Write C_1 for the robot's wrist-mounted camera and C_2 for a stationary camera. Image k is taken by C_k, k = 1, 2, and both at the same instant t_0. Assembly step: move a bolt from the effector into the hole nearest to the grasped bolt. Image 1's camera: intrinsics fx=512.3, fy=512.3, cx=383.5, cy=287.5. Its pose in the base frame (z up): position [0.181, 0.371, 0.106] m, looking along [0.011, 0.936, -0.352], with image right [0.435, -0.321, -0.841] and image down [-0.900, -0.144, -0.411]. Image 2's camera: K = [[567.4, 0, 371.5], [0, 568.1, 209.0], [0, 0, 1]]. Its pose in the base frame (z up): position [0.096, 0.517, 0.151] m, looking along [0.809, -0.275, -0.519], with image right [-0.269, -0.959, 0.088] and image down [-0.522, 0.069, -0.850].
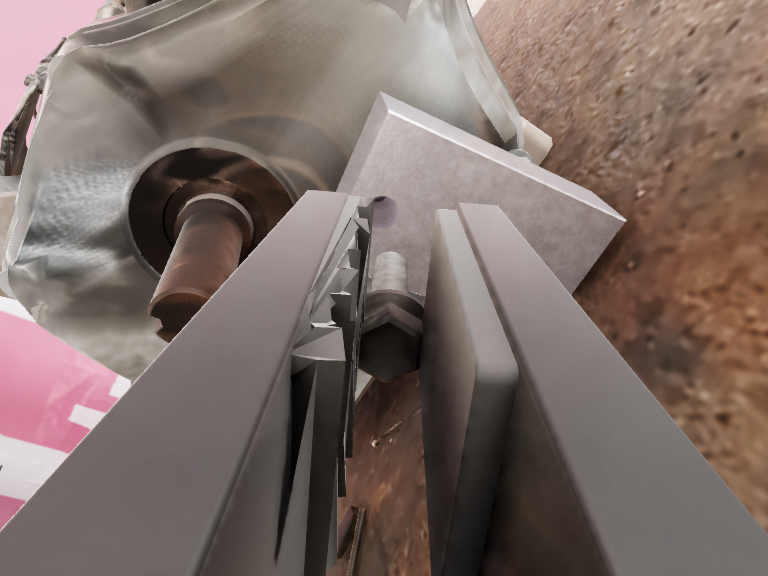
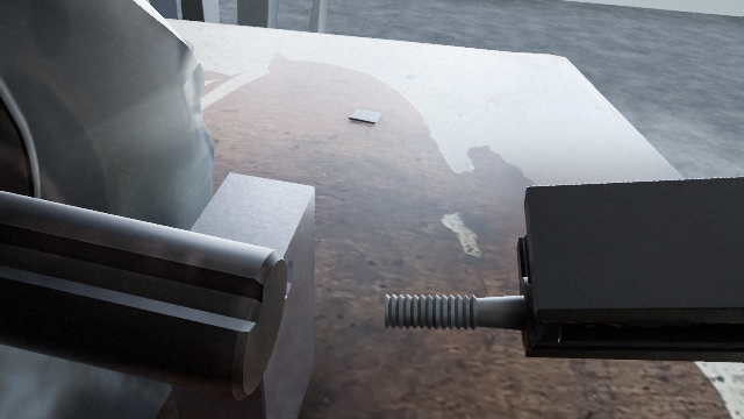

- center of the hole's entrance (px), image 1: (381, 213)
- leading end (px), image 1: (390, 267)
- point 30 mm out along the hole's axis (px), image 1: (394, 268)
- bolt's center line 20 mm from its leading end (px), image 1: (388, 305)
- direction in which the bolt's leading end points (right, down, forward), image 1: [0.02, -0.40, 0.92]
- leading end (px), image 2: (386, 311)
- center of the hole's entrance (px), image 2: (287, 280)
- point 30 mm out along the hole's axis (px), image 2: (415, 303)
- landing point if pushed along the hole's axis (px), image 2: (283, 292)
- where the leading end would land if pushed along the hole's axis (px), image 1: (380, 223)

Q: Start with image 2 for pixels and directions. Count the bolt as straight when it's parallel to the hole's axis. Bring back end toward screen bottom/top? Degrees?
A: Toward screen bottom, 9.8°

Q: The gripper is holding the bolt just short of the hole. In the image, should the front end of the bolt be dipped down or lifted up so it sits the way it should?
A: up

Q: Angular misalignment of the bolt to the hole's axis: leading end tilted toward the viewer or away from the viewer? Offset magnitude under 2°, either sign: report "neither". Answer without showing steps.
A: away

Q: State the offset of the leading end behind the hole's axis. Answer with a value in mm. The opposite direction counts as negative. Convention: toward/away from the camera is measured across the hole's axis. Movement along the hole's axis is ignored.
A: -1.2

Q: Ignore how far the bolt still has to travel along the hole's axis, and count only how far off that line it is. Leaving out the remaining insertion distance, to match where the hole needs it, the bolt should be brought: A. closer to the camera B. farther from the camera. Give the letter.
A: B
